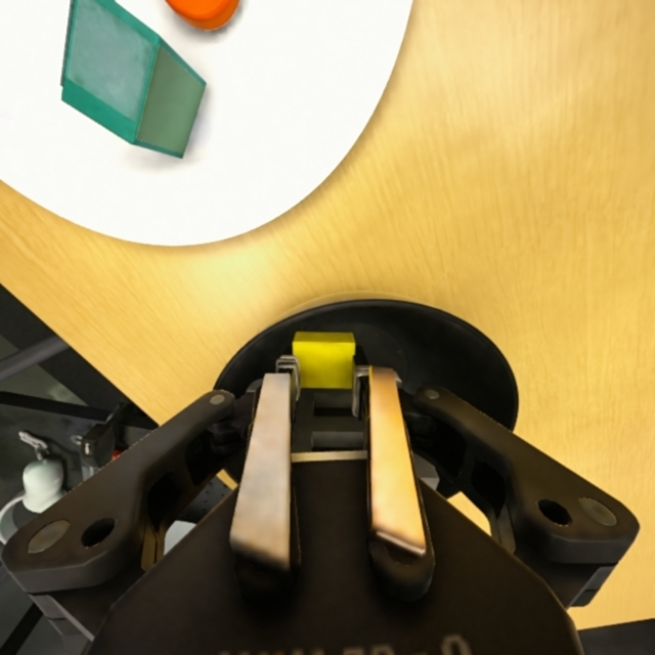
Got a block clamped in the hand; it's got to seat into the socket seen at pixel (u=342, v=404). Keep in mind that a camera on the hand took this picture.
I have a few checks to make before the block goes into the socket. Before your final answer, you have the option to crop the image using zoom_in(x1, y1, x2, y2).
zoom_in(220, 280, 410, 470)
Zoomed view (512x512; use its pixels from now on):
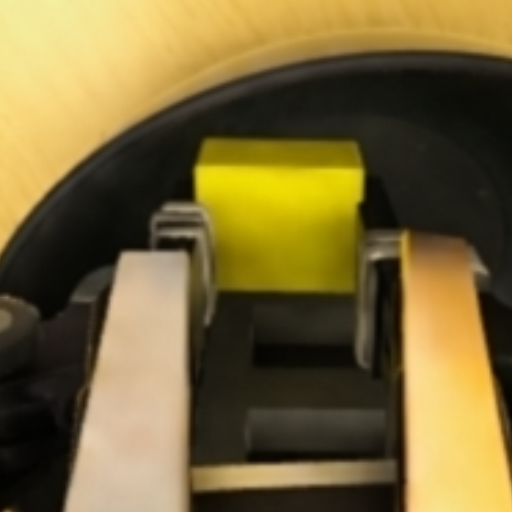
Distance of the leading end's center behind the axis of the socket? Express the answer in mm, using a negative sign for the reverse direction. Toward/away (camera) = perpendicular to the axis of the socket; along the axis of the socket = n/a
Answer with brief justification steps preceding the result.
Leading end at (279, 271), socket at (329, 335)
Gap along the axis ≈ 24.4 mm
Pushed straight in, it lands at (277, 355)
Its miss has a component of 23.0 px toward the viewer
Scale that way ≈ 3.14 px/mm
Offset = 23.0 / 3.14 = 7.3 mm
=> -7.3
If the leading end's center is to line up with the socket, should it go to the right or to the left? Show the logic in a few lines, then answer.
Leading end at (279, 271), socket at (329, 335)
Gap along the axis ≈ 24.4 mm
Pushed straight in, it lands at (277, 355)
Its miss has a component of 50.9 px to the left
Scale that way ≈ 4.22 px/mm
Offset = 50.9 / 4.22 = 12.1 mm
=> Right
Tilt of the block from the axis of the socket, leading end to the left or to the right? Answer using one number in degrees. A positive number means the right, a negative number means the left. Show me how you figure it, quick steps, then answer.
Leading end at (279, 271)
20 mm back along its center line: (281, 187)
If it were straight, that would be at (281, 193)
The difference has a component of 0.8 px to the left
At about 4.89 px/mm, that's 0.8 / 4.89 = 0.2 mm
Its rear end leans asin(0.2 / 20) = 1° that way, so its leading end points to the right
=> 1
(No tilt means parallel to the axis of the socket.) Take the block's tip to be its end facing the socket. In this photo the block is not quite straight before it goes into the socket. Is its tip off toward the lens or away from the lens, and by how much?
Toward the lens, 6°
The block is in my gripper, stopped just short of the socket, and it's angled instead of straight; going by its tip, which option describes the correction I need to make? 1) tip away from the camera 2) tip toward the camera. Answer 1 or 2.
1
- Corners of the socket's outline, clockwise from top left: (253, 305), (401, 307), (415, 369), (249, 367)
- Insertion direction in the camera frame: [-0.02, 0.89, 0.45]
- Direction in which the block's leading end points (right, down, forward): [-0.02, 0.94, 0.35]
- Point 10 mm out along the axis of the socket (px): (331, 303)
